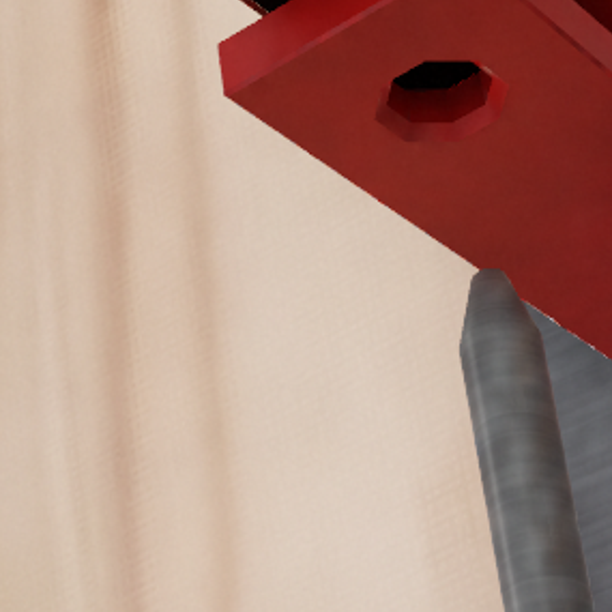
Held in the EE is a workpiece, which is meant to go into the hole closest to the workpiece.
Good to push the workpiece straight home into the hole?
Not yet. Shift the workpiece 1.1 mm to the left and 1.6 mm toward the viewer. Then slide it straight in.
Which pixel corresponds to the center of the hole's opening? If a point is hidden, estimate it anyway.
(441, 101)
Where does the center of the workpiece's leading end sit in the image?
(487, 275)
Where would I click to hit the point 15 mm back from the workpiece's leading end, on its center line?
(520, 454)
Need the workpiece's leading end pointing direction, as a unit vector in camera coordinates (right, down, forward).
[-0.17, -0.87, 0.46]
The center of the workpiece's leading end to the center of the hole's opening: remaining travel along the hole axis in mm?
14.6 mm
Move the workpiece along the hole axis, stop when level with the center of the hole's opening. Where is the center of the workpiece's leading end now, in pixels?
(458, 112)
